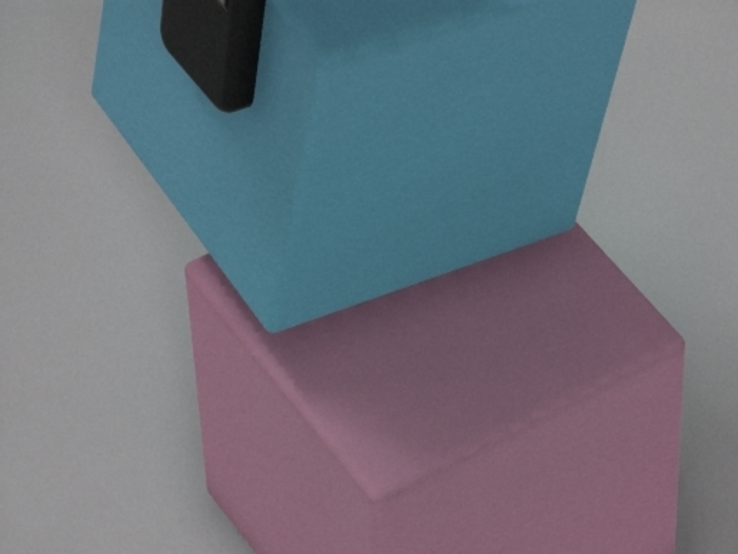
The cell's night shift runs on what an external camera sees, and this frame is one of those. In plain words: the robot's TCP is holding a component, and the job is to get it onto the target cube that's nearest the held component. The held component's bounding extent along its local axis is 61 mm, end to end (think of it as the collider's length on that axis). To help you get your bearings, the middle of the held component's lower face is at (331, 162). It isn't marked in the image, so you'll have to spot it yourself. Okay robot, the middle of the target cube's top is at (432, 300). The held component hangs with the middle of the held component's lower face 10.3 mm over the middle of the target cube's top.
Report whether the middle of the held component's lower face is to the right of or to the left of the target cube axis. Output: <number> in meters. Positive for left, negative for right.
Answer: 0.016
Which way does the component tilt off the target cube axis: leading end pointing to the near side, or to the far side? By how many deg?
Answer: 1 degree to the near side
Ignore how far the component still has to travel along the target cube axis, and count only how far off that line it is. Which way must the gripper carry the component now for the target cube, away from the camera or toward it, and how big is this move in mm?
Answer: Toward the camera, 23 mm.
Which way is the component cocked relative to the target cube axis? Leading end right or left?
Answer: left
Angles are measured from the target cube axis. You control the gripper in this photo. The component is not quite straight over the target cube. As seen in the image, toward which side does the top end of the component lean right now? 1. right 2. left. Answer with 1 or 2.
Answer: 1
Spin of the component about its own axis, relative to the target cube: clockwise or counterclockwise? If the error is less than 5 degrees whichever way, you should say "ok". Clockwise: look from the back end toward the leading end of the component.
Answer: ok
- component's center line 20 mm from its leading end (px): (349, 76)
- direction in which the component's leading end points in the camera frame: [-0.17, 0.67, 0.72]
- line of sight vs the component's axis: 46 degrees
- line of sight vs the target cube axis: 42 degrees
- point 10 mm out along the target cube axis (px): (430, 259)
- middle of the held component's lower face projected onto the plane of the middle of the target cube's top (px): (333, 204)
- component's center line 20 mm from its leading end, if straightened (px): (326, 77)
